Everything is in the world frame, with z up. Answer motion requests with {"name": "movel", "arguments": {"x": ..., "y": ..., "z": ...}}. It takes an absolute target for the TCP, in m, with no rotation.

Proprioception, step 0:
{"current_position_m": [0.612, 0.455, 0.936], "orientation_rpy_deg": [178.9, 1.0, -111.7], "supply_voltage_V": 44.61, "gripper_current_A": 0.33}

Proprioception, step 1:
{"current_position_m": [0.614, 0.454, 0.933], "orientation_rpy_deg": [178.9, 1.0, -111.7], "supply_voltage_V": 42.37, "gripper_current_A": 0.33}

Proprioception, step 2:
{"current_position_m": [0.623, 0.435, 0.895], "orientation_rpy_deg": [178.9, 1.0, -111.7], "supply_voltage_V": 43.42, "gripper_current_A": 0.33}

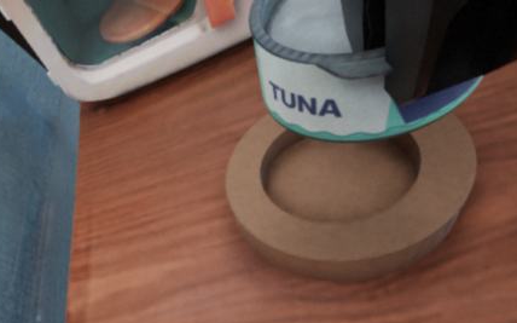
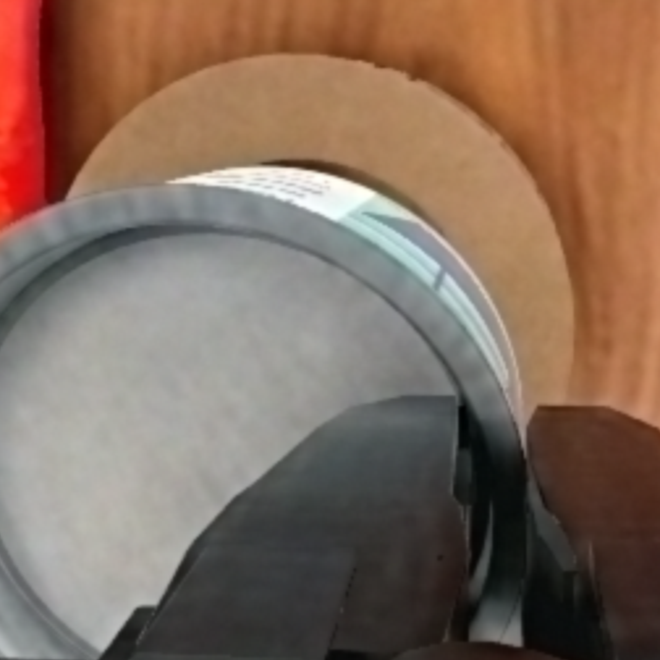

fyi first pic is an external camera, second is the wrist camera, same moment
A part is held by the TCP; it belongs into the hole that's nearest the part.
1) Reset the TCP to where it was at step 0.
{"name": "movel", "arguments": {"x": 0.612, "y": 0.455, "z": 0.936}}

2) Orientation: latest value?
[178.9, 1.0, -111.7]

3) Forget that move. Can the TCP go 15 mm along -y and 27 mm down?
{"name": "movel", "arguments": {"x": 0.623, "y": 0.420, "z": 0.868}}
